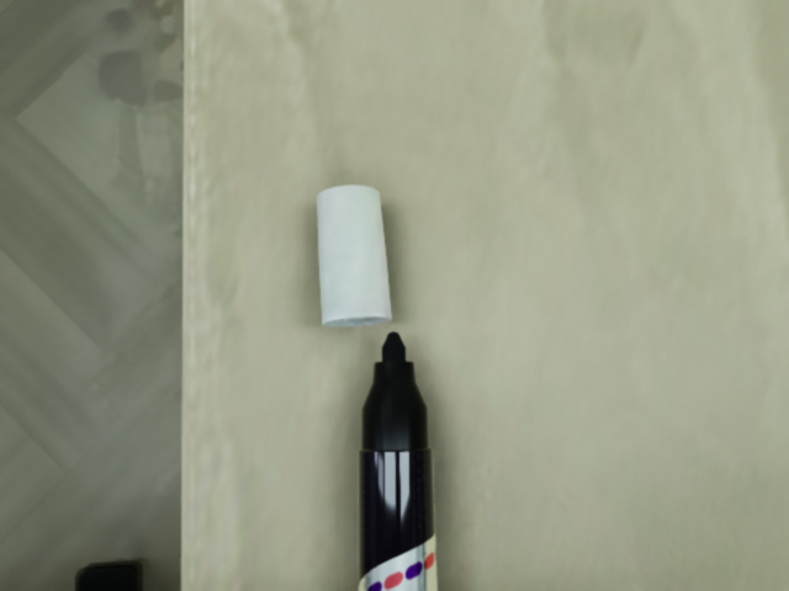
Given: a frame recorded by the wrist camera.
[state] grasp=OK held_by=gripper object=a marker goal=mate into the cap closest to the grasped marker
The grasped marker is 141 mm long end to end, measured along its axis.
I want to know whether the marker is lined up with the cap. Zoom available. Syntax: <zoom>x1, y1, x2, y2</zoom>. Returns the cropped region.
<zoom>250, 240, 470, 460</zoom>
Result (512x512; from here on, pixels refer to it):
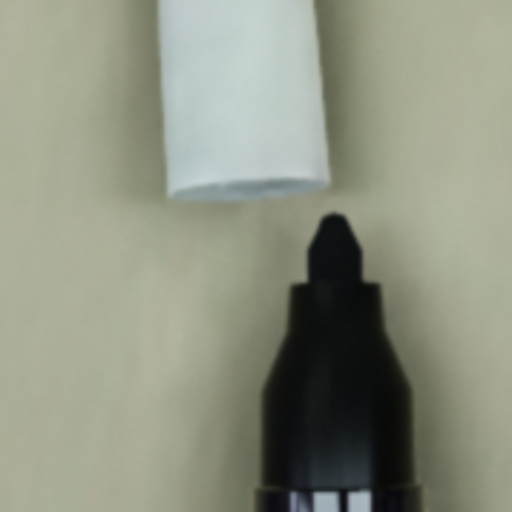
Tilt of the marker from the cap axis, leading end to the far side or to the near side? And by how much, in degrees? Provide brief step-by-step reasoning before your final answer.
If it were straight, the marker would be seen about 84° from end-on
It's seen about 82° from end-on
Its back end leans 84 - 82 = 2° to the near side, so its leading end points to the far side
Answer: 2° to the far side
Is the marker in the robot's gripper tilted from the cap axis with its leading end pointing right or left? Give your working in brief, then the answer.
Leading end at [333, 212]
20 mm back along its center line: [337, 445]
If it were straight, that would be at [352, 444]
The difference has a component of 14.7 px left
At about 11.8 px/mm, that's 14.7 / 11.8 = 1.2 mm
Its back end leans asin(1.2 / 20) = 3° that way, so its leading end points right
Answer: Right
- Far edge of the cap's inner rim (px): [252, 199]
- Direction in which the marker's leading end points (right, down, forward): [-0.02, -0.98, 0.19]
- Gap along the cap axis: 2.8 mm
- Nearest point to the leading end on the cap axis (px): [251, 221]
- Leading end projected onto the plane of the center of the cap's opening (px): [331, 180]
